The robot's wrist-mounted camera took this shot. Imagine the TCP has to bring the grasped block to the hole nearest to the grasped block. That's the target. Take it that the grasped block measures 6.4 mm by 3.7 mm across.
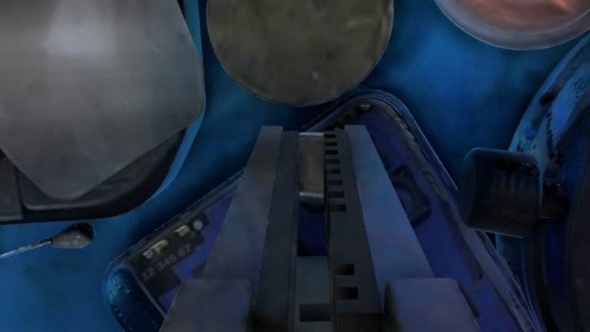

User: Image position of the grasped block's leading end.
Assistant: (313, 201)

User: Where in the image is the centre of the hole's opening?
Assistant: (327, 312)

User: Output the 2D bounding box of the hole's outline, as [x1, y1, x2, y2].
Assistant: [298, 302, 358, 322]

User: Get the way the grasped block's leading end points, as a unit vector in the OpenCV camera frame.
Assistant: [0.00, 0.99, 0.17]

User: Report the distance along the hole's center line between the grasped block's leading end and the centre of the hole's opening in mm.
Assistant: 19.8 mm

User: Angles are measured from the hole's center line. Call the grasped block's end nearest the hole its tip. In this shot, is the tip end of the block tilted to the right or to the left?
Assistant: It's tilted to the left.

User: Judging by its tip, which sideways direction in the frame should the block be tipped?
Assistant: Right

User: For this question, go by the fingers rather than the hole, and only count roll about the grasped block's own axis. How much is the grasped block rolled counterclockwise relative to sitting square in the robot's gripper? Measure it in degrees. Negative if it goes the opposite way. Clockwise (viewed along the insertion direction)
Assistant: -10

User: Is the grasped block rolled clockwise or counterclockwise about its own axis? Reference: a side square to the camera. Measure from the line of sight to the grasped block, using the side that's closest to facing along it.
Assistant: clockwise

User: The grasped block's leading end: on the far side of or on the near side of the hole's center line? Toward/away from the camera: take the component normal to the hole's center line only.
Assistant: far side

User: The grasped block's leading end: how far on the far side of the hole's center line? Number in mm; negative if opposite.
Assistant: 3.7

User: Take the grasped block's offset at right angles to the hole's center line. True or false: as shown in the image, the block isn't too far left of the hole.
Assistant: False

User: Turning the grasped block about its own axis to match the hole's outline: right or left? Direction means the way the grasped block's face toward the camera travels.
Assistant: right
